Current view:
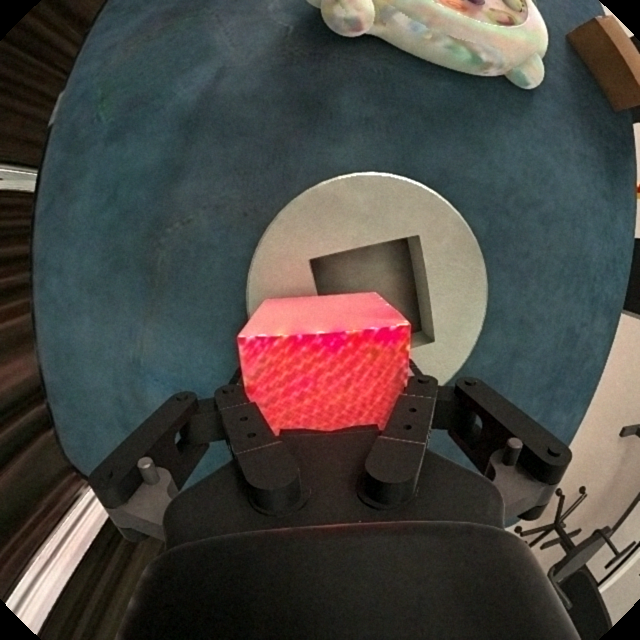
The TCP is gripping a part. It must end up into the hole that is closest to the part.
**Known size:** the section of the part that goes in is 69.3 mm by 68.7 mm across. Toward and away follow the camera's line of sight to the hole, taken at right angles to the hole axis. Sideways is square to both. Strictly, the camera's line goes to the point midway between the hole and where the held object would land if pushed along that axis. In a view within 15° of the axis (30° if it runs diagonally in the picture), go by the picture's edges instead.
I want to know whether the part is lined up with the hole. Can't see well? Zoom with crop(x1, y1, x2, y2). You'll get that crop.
crop(180, 180, 560, 560)
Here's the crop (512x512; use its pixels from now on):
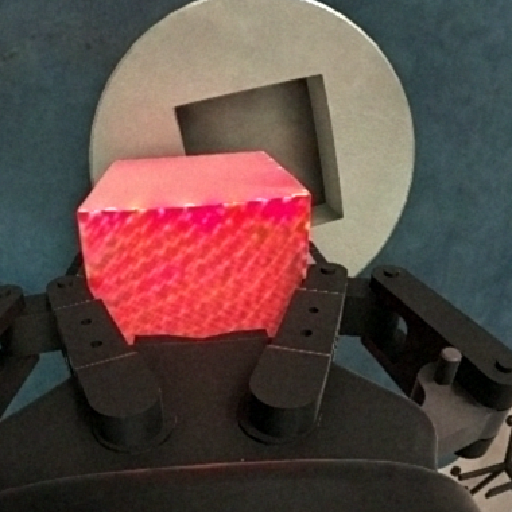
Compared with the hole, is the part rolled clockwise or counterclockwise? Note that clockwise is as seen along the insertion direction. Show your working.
Across its leading end, its midline runs from x=121, y=232 to x=264, y=223
Matched to the hole, that would run from x=123, y=243 to x=263, y=211
So it's rolled about 10° clockwise
Final answer: clockwise
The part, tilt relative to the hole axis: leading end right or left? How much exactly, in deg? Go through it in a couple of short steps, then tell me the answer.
Leading end at x=192, y=228
50 mm back along its center line: x=195, y=278
If it were straight, that would be at x=196, y=277
The difference has a component of 1.2 px left
At about 2.82 px/mm, that's 1.2 / 2.82 = 0.4 mm
Its back end leans asin(0.4 / 50) = 0° that way
Final answer: 0 degrees
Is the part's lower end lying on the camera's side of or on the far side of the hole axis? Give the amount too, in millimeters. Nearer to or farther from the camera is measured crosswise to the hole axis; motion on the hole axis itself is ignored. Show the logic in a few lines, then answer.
Leading end at x=192, y=228, hole at x=264, y=165
Gap along the axis ≈ 1.1 mm
Pushed straight in, it lands at x=192, y=227
Its miss has a component of 29.4 px away from the camera
Scale that way ≈ 2.07 px/mm
Offset = 29.4 / 2.07 = 14.2 mm
Final answer: 14.2 mm to the far side
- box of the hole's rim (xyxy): [170, 73, 345, 253]
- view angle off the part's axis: 21 degrees
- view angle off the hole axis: 16 degrees
